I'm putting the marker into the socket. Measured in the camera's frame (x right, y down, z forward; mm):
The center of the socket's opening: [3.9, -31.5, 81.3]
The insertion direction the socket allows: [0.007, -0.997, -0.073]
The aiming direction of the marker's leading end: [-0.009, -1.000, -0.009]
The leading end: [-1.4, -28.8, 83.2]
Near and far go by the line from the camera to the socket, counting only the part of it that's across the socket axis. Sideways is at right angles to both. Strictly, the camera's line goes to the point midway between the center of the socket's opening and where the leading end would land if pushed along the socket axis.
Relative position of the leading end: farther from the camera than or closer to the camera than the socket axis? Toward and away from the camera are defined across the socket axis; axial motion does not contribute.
Farther

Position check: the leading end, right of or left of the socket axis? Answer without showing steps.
Left

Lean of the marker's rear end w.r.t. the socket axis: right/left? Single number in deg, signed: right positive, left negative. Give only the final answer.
1.0

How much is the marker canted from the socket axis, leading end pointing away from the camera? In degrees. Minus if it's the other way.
3.7
